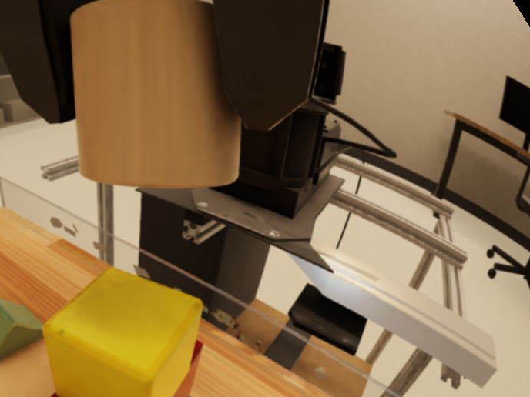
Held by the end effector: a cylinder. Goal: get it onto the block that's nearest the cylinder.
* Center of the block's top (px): (126, 311)
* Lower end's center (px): (158, 172)
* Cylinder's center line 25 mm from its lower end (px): (156, 37)
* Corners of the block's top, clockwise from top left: (39, 324), (108, 262), (205, 298), (151, 379)
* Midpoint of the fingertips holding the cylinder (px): (164, 114)
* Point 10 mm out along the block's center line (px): (128, 276)
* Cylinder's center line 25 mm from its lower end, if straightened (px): (161, 34)
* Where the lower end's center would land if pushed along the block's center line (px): (148, 309)
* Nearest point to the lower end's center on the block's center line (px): (130, 172)

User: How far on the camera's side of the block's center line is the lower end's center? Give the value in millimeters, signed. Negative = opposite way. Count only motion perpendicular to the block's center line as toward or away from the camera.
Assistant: -1

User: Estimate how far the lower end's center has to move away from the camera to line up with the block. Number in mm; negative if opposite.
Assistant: -1

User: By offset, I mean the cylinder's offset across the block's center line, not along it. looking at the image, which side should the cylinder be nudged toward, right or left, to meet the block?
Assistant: left

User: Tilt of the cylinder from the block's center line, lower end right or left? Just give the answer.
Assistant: Right

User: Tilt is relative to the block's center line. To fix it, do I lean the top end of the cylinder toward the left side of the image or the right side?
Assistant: Right side

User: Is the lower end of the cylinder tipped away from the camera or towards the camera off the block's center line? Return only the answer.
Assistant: Towards

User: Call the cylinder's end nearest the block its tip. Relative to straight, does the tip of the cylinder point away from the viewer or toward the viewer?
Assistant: toward
